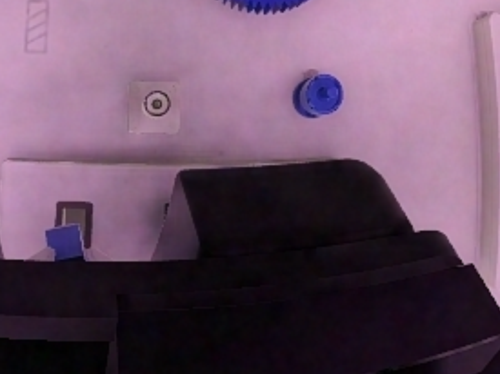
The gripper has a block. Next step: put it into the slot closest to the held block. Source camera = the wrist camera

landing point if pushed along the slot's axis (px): [73, 244]
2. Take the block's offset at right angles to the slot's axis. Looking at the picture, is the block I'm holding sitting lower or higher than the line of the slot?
lower
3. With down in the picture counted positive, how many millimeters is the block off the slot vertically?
2.6 mm
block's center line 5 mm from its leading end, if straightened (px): [67, 257]
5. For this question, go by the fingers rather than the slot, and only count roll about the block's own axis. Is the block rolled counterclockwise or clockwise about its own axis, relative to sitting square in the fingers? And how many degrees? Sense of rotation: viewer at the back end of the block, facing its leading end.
counterclockwise, 13°
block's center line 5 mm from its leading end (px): [69, 257]
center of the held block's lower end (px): [69, 254]
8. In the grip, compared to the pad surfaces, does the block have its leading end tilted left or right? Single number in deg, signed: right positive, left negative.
-1
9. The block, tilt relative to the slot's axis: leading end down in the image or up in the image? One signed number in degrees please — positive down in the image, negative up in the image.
-3
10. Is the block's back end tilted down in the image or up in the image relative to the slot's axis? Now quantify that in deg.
down, 3°
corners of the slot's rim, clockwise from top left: [62, 207], [85, 208], [83, 265], [60, 264]
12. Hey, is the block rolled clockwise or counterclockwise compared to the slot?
counterclockwise
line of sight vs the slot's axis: 10°
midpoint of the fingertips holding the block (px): [68, 259]
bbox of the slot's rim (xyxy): [60, 207, 85, 265]
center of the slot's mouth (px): [73, 236]
